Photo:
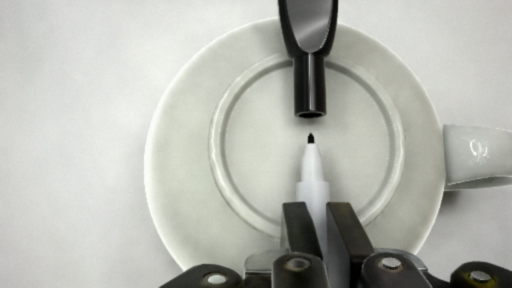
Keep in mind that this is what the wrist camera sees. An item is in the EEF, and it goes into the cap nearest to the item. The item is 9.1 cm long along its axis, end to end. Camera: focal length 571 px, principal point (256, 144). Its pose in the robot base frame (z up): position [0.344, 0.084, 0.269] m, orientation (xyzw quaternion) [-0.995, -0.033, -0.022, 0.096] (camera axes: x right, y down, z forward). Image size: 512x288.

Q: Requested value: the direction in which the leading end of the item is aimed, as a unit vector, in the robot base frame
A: [-0.07, 1.00, -0.01]
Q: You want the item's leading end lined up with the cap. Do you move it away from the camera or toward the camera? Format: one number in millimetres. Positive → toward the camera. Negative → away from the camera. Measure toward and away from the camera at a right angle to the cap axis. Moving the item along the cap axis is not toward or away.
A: 2
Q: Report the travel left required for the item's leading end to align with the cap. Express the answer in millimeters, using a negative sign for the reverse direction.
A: 0
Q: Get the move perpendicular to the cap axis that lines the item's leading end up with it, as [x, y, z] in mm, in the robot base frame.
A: [-0.2, 0.0, 1.8]
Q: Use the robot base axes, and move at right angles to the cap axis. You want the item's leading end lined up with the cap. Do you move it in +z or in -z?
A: +z
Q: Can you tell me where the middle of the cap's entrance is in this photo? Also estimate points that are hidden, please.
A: (310, 115)
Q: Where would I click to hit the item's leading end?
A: (310, 132)
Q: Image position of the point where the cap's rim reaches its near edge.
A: (310, 112)
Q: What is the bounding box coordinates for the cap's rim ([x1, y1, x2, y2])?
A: [298, 112, 322, 117]
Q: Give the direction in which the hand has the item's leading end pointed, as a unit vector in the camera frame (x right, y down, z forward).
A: [-0.01, -0.98, 0.20]
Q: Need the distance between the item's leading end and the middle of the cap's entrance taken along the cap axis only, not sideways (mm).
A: 5
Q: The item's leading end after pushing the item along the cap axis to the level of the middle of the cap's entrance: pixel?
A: (310, 116)
